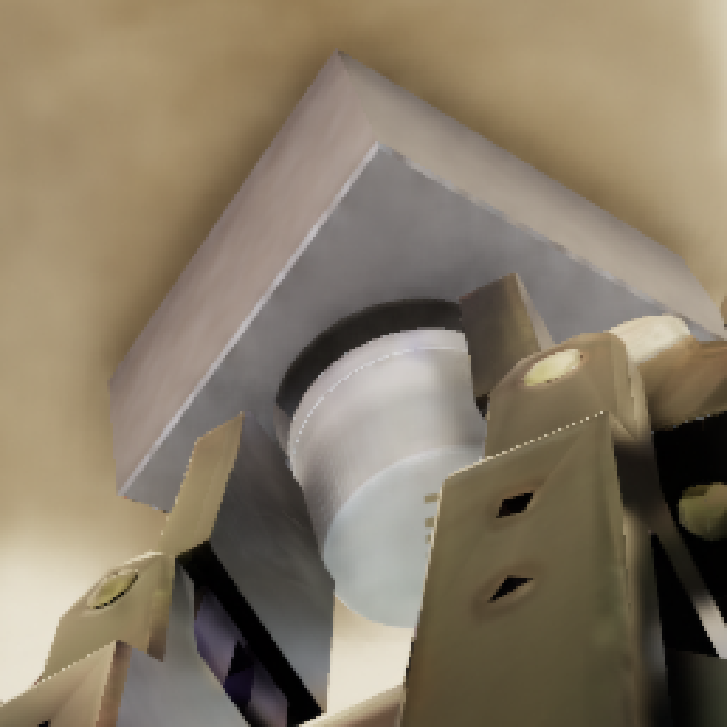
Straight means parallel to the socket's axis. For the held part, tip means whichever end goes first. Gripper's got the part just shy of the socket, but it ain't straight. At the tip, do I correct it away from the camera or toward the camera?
Toward
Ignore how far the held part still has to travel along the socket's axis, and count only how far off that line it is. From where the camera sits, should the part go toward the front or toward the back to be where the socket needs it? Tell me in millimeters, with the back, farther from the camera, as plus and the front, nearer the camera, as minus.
-1 mm
